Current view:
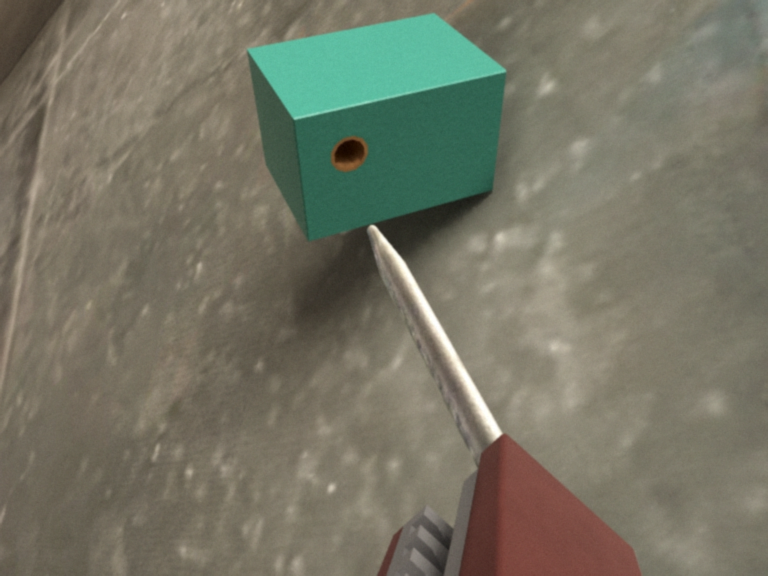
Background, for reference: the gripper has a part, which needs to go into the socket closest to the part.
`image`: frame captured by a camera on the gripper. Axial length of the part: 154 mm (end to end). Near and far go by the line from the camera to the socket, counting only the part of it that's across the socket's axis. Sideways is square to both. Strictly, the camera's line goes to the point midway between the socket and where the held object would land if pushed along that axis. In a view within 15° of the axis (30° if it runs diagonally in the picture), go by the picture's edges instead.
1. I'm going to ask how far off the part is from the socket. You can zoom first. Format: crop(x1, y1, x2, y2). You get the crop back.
crop(230, 130, 460, 360)
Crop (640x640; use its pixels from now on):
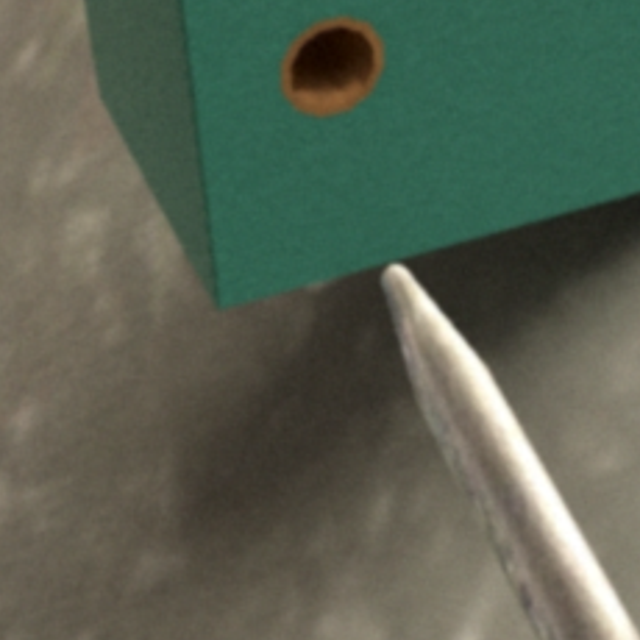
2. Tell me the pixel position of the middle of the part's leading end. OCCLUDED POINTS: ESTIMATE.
(394, 276)
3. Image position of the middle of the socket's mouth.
(332, 67)
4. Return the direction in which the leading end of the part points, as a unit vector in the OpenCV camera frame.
[-0.29, -0.59, 0.76]
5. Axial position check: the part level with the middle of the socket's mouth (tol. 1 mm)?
no
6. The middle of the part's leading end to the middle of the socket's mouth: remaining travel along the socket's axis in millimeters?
27.0 mm
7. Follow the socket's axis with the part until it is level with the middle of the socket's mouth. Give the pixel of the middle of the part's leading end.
(268, 89)
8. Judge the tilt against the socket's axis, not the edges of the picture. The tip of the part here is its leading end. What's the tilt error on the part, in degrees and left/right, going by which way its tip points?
3° right
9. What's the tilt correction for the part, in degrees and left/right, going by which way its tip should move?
3° left
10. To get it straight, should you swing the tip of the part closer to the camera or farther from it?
closer
